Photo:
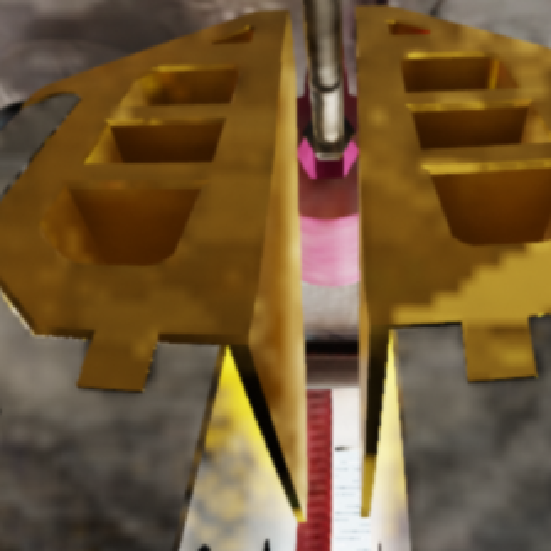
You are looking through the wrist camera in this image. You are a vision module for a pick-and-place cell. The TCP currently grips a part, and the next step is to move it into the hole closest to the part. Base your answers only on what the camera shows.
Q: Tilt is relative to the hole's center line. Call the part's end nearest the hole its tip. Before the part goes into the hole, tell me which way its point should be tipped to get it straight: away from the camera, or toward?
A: Toward
